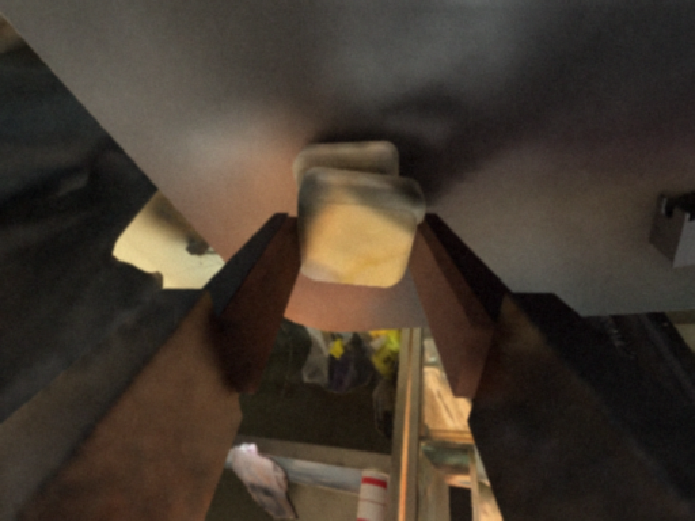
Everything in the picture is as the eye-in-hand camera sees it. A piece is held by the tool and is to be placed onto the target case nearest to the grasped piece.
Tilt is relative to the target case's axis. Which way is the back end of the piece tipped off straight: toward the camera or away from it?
The back end is tipped toward the camera.
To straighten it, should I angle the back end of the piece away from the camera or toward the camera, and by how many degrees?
Away from the camera, 4 degrees
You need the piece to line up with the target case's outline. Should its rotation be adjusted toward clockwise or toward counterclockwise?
It should be adjusted toward counterclockwise.
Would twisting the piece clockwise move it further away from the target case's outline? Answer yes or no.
Yes
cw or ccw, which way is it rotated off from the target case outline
cw
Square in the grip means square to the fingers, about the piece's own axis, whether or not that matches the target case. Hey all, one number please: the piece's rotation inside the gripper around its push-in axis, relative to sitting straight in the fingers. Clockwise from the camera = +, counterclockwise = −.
7°
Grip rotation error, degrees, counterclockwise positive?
-7°
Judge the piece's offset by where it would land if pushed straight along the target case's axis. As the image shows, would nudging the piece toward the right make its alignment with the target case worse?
Yes
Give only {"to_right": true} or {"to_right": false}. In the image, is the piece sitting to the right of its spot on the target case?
{"to_right": true}
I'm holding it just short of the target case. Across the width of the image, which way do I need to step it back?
To the left.
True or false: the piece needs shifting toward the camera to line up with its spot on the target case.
False
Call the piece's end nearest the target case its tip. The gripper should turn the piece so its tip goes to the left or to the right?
So the tip goes to the right.
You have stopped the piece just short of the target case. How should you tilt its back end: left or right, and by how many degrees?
Left, 9°
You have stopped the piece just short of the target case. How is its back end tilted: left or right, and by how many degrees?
Right, 9°
